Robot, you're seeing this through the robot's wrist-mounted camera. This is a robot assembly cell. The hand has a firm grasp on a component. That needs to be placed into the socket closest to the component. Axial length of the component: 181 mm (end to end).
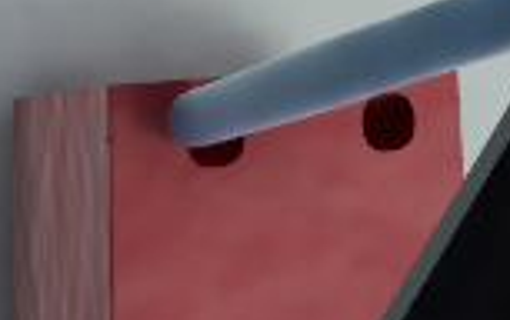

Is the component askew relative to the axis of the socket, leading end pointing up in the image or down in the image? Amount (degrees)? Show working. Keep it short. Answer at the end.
Leading end at (194, 119)
50 mm back along its center line: (306, 82)
If it were straight, that would be at (334, 108)
The difference has a component of 27.9 px up in the image
At about 9.12 px/mm, that's 27.9 / 9.12 = 3.1 mm
Its tail end leans asin(3.1 / 50) = 4° that way, so its leading end points down in the image
Answer: Down, 4°
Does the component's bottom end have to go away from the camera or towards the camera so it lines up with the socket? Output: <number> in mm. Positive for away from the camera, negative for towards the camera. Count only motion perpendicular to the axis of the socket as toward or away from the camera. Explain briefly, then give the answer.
Leading end at (194, 119), socket at (215, 136)
Gap along the axis ≈ 4.1 mm
Pushed straight in, it lands at (185, 120)
Its miss has a component of 30.2 px towards the camera
Scale that way ≈ 7.05 px/mm
Offset = 30.2 / 7.05 = 4.3 mm
Answer: +4.3
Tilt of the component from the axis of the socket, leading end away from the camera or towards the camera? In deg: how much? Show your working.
If it were straight, the component would be seen about 18° from end-on
It's seen about 15° from end-on
Its tail end leans 18 - 15 = 3° towards the camera, so its leading end points away from the camera
Answer: Away, 3°
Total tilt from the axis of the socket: 5°
